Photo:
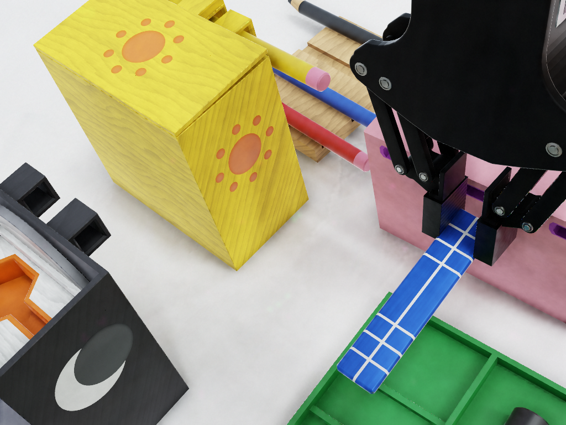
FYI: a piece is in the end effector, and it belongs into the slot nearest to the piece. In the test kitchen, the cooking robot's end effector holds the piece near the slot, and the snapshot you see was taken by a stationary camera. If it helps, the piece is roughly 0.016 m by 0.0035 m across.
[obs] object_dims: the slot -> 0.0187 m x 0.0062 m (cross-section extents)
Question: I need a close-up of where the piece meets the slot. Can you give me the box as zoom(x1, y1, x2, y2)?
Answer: zoom(350, 130, 550, 330)
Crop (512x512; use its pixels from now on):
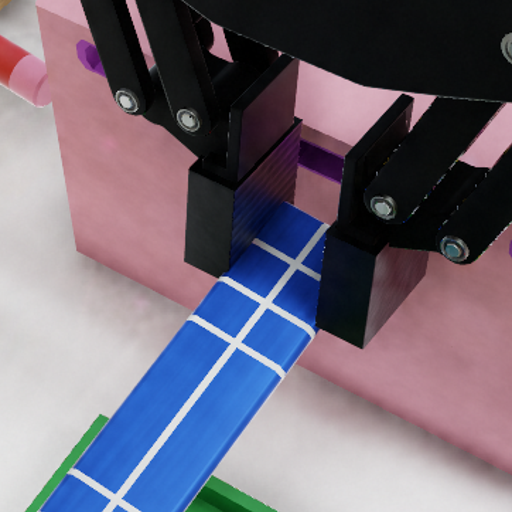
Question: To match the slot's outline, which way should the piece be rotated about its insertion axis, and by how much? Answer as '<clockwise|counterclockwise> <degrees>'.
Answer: counterclockwise 8
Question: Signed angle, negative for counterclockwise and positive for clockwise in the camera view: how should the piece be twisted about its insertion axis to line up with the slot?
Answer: -8°
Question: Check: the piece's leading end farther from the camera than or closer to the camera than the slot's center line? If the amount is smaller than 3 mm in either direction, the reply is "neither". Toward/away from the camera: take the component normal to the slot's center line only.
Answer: neither
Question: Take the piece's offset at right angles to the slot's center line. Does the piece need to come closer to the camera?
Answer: No.
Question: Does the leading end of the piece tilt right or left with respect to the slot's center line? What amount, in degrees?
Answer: 0°
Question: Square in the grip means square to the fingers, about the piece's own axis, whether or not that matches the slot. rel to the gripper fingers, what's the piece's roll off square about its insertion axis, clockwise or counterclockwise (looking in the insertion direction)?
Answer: clockwise
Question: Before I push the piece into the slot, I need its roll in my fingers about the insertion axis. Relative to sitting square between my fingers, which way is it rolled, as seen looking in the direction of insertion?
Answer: Clockwise
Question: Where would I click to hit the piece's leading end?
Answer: (327, 227)
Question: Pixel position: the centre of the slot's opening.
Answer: (343, 171)
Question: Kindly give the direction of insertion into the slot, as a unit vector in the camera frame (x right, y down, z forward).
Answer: [0.62, -0.69, 0.37]
